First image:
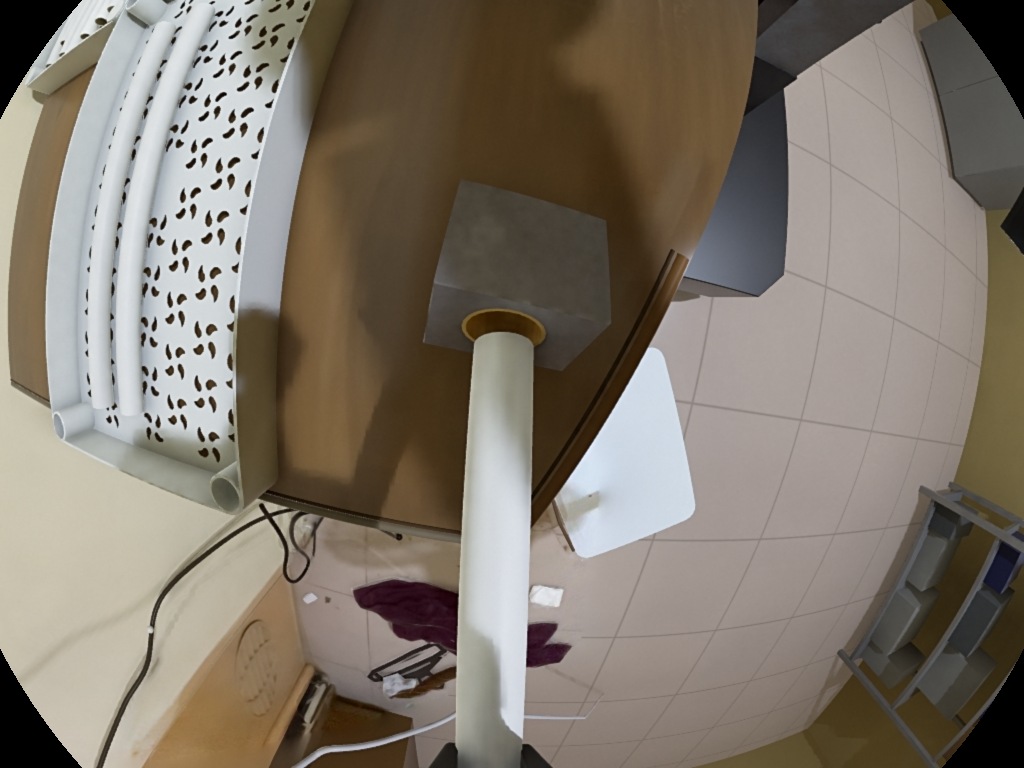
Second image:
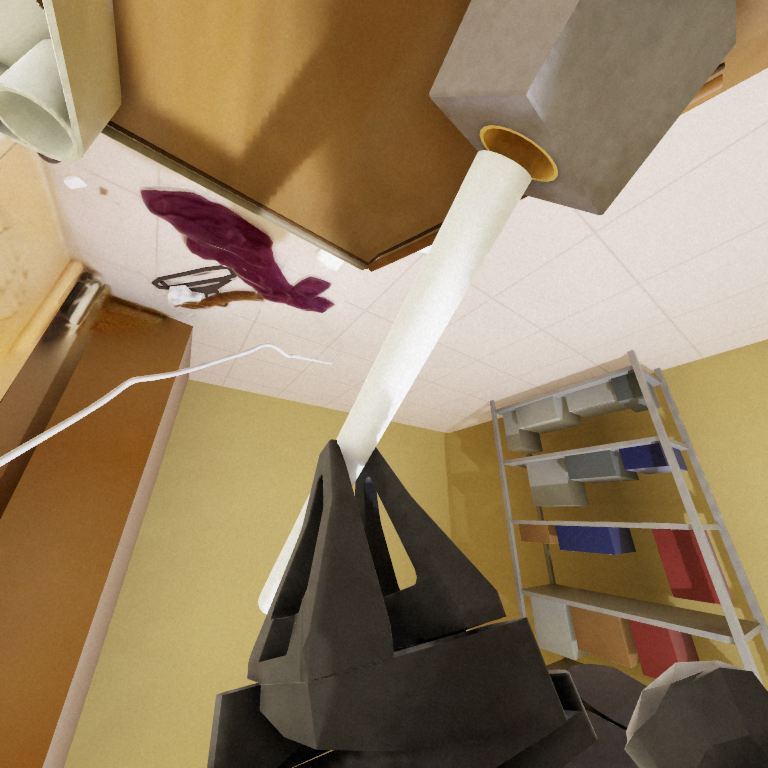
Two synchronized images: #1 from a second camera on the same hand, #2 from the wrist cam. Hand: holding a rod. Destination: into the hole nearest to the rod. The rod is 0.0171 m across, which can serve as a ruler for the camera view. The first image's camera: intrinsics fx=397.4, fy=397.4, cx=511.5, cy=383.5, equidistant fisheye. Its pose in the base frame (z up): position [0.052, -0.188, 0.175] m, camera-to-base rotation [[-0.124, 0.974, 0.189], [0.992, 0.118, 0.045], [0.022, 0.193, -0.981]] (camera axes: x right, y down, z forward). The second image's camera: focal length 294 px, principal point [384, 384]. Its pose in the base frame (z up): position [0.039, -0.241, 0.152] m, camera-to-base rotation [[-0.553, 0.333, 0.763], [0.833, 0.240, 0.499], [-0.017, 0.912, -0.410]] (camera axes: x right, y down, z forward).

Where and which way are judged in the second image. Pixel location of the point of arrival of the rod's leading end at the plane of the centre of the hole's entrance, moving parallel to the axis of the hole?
[510, 157]

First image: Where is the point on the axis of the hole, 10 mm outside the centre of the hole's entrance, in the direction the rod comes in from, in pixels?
[499, 363]

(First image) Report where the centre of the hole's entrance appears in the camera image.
[503, 331]

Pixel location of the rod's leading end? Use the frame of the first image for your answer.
[503, 346]

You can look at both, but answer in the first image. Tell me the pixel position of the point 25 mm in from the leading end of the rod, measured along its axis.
[500, 430]

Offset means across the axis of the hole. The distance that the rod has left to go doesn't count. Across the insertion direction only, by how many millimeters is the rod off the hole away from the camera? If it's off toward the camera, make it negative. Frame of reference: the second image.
+4 mm

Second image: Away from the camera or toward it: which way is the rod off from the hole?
away

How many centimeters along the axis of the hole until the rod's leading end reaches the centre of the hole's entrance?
0.3 cm

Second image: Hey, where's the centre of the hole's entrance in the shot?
[517, 155]

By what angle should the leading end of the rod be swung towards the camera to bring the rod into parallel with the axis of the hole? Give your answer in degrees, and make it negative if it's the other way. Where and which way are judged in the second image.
-1

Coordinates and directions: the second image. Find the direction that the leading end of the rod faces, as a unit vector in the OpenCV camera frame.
[0.42, -0.79, -0.44]

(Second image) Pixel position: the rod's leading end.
[503, 167]

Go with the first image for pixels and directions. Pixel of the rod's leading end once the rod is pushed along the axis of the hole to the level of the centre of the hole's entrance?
[504, 338]

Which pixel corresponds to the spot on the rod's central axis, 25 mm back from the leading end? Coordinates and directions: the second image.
[457, 254]

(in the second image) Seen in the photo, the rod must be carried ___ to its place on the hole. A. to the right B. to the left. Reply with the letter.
A

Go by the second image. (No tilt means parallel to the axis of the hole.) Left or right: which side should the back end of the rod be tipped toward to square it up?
Left

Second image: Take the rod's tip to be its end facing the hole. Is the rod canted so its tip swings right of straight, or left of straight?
Left

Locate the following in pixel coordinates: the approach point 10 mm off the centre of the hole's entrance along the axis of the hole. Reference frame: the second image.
[494, 194]
